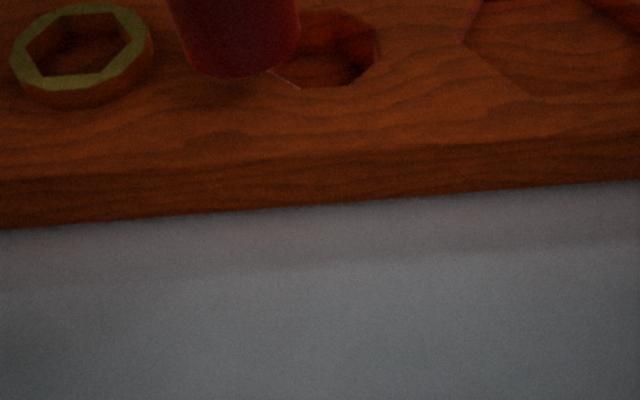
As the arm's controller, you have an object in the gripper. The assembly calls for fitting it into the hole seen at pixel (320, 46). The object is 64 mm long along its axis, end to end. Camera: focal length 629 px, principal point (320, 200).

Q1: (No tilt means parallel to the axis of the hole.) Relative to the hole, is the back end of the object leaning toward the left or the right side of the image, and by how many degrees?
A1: Toward the left side, 6 degrees

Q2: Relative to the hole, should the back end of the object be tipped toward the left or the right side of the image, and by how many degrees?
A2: Toward the right side, 6 degrees

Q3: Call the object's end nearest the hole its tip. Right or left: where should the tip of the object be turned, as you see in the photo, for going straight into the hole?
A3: left

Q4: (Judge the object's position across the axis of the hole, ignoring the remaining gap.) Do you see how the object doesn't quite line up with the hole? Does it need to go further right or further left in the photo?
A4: It needs to go further right.

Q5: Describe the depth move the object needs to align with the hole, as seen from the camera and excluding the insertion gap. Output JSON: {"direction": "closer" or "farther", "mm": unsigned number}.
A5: {"direction": "farther", "mm": 11}

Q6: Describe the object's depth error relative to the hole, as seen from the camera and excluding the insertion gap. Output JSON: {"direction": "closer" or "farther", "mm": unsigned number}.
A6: {"direction": "closer", "mm": 11}
